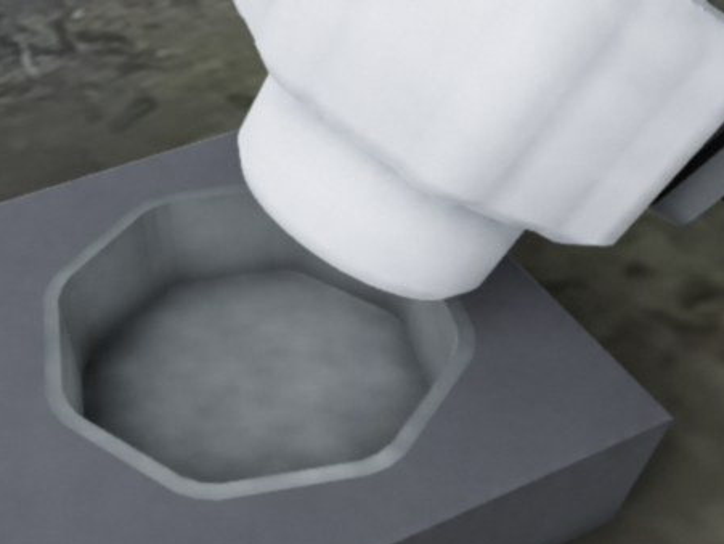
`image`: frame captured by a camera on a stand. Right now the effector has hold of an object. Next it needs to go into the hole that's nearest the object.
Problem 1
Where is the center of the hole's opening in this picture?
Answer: (251, 313)

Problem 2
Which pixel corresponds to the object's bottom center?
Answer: (355, 213)

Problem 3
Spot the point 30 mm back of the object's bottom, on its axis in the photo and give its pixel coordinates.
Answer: (473, 32)

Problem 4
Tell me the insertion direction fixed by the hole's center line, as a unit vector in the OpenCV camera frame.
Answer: [0.05, 0.63, 0.78]

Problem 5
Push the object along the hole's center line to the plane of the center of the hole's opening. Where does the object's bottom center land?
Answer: (347, 302)

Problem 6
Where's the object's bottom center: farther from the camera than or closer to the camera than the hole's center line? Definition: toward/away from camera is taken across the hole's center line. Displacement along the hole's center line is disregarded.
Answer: farther

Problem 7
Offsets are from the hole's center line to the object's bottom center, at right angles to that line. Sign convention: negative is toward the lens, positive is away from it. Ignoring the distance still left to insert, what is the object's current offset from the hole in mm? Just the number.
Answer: 3.0

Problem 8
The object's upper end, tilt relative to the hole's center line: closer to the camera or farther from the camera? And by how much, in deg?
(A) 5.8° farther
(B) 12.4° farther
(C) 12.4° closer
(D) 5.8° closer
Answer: B

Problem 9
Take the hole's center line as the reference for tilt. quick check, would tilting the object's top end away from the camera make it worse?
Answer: yes

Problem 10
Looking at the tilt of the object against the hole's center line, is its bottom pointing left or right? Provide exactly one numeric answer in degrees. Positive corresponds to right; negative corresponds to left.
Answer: -27.6

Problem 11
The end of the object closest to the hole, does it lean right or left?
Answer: It leans left.
